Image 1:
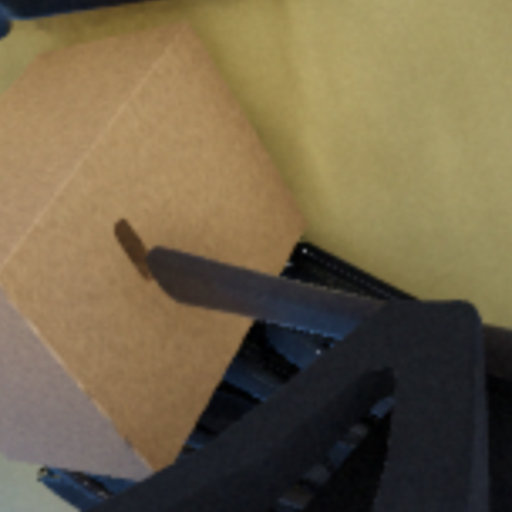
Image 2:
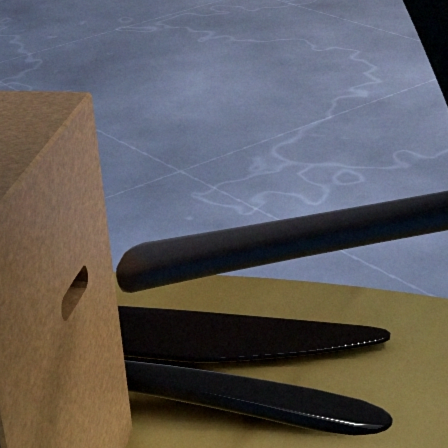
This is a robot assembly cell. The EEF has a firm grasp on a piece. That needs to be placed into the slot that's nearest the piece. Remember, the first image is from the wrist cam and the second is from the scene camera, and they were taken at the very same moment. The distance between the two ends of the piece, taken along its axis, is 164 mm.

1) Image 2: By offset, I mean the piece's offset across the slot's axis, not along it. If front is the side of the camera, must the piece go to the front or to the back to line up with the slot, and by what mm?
To the back, 3.5 mm.
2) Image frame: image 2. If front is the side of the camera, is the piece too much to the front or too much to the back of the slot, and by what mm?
Too much to the front, 3.5 mm.
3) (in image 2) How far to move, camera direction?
3.5 mm away from the camera.
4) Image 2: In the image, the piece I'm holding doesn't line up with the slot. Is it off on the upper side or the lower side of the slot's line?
upper
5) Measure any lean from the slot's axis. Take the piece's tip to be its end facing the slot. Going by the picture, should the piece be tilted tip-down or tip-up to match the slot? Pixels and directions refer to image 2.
tip-up
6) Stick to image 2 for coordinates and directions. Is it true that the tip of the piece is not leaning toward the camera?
Yes
